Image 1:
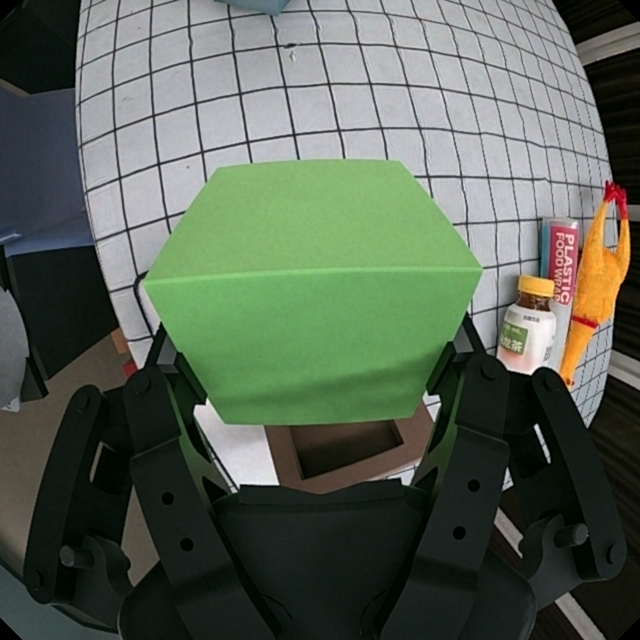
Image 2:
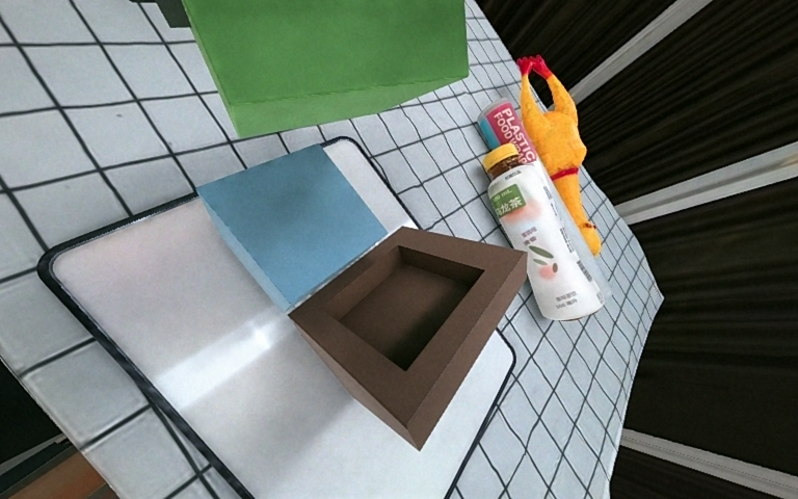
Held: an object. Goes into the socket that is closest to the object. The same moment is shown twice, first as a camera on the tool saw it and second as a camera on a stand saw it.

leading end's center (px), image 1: [315, 349]
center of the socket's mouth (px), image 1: [336, 416]
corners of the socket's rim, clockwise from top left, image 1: [275, 389], [365, 358], [404, 443], [301, 480]
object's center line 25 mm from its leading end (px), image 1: [313, 308]
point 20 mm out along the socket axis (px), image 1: [334, 406]
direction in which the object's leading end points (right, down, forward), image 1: [0.01, 0.68, 0.74]
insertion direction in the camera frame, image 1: [0.12, 0.61, 0.79]
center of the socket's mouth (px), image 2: [400, 289]
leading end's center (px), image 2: [337, 113]
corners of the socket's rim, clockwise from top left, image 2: [320, 308], [397, 244], [485, 270], [405, 372]
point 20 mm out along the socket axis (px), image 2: [391, 264]
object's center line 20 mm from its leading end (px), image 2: [319, 50]
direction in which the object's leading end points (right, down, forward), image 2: [0.20, 0.88, 0.43]
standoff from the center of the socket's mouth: 99.6 mm
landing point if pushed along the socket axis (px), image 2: [400, 294]
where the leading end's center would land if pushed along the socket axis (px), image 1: [333, 421]
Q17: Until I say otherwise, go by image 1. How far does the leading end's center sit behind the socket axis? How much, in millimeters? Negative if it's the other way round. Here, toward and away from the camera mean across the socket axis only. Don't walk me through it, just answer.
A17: -3.2
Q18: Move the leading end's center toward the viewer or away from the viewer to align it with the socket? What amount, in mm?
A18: 3.2 mm away
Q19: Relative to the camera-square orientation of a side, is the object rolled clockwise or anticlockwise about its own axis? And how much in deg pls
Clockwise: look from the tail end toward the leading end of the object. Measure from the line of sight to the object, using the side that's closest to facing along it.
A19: 0.1° clockwise
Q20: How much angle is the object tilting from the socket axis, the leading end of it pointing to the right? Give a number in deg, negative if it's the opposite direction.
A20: -7.0
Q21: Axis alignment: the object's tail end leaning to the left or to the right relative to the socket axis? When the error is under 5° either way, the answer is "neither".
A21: right
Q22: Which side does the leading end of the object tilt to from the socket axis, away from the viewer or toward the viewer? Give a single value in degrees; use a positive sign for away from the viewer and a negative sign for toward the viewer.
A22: -3.8
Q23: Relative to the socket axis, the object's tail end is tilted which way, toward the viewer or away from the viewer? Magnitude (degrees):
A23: 3.8° away
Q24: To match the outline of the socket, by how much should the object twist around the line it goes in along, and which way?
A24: Anticlockwise, 14.7°.
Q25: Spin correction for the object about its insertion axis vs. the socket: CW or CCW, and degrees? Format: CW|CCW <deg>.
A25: CCW 14.7
